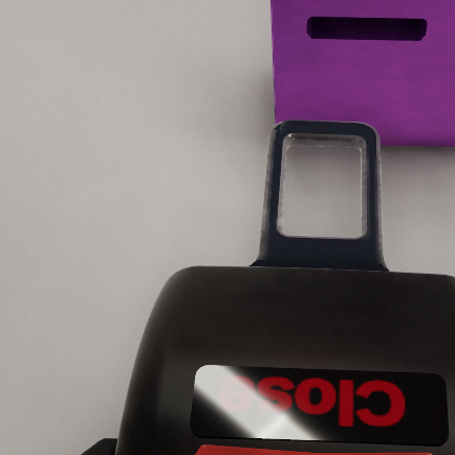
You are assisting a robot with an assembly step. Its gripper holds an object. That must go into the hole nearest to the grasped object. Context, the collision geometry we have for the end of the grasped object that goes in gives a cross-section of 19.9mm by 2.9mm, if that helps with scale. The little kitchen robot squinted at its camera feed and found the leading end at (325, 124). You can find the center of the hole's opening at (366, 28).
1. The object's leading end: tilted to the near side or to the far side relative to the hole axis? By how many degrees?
far side, 9 degrees

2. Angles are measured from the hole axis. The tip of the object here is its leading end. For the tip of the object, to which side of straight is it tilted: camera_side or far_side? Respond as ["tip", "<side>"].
["tip", "far_side"]

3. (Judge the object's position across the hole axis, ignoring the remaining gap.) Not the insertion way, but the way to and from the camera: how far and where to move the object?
4 mm closer to the camera
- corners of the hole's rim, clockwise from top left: (306, 16), (428, 18), (424, 41), (306, 38)
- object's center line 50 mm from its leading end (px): (318, 353)
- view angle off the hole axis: 44 degrees
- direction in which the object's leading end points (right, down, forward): [0.03, -0.81, 0.58]
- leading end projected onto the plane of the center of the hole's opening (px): (325, 45)
